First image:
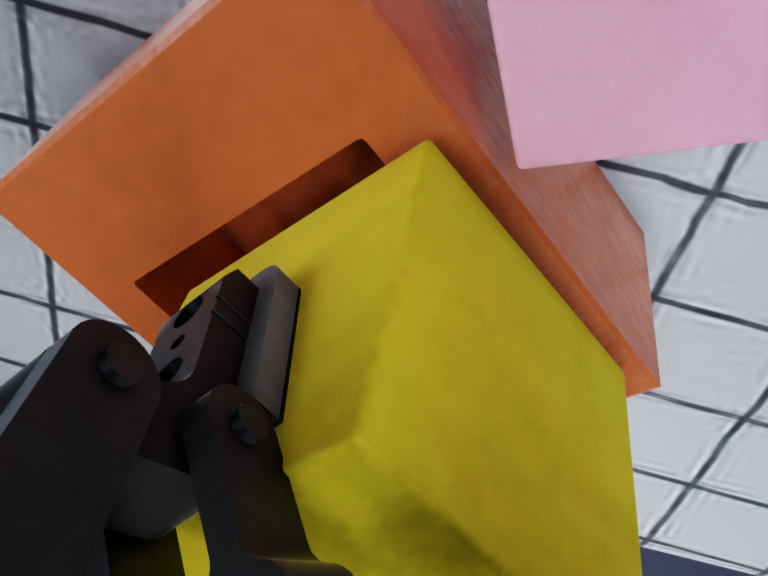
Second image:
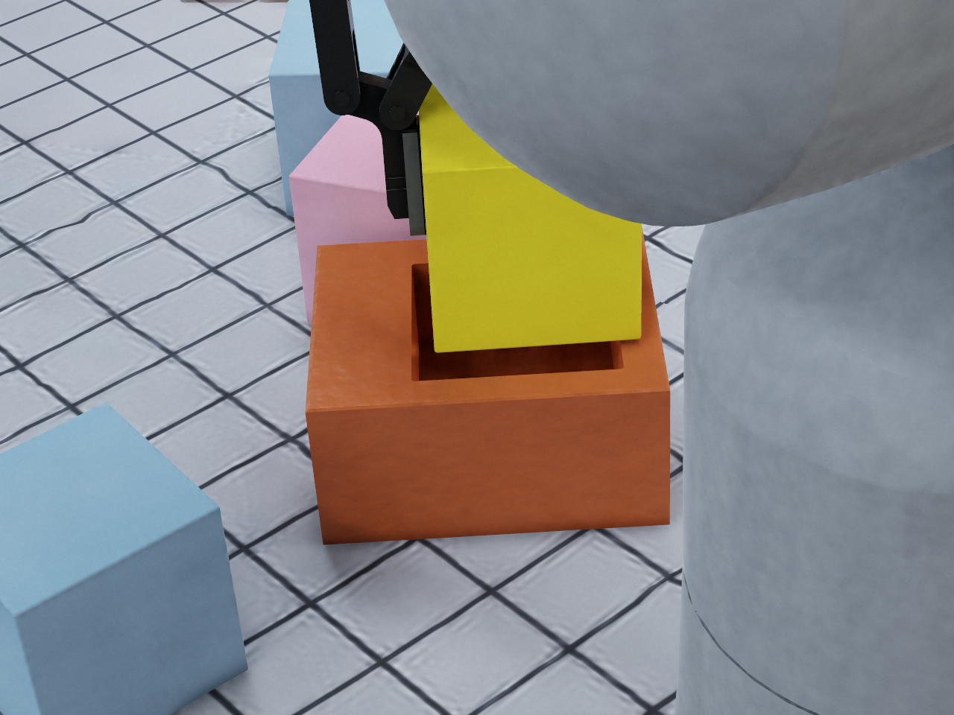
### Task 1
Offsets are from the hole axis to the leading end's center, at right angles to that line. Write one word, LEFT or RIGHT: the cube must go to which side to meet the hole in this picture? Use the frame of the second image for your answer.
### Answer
LEFT
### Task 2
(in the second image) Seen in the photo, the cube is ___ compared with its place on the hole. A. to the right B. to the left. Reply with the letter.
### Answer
A
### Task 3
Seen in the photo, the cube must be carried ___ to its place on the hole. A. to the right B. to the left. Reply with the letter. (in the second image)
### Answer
B
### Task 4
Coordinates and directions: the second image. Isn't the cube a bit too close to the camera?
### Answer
No
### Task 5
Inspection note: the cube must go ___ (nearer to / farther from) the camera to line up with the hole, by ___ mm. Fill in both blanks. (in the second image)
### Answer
Nearer to, 12.8 mm
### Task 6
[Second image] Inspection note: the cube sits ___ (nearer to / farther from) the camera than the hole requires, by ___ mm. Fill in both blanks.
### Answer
Farther from, 12.8 mm
